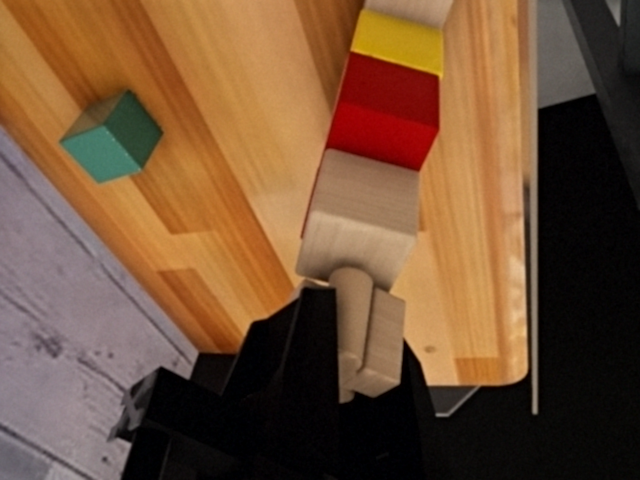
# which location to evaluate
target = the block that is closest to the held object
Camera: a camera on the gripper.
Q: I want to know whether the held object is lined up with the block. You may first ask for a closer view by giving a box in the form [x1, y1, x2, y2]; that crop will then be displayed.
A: [230, 170, 470, 410]
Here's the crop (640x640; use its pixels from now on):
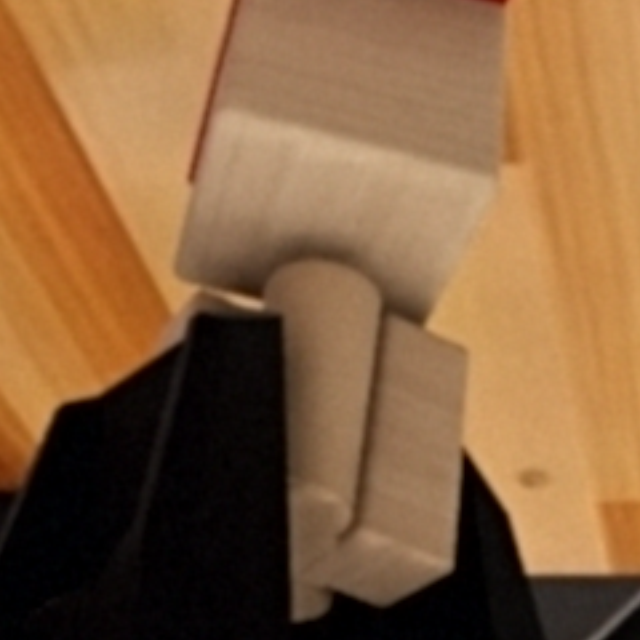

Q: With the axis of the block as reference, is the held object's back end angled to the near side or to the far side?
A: Far side

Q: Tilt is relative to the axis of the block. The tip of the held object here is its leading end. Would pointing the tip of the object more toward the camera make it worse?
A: Yes

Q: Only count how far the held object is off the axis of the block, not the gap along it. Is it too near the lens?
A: No

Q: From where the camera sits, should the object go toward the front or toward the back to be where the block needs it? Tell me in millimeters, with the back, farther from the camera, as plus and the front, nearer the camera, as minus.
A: -13.1 mm
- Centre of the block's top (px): [324, 241]
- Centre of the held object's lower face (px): [313, 338]
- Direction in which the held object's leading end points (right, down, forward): [0.17, -0.75, 0.63]
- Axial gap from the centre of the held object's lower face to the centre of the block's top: 3.3 mm
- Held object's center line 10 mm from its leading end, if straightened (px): [302, 414]
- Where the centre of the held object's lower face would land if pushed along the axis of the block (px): [317, 314]
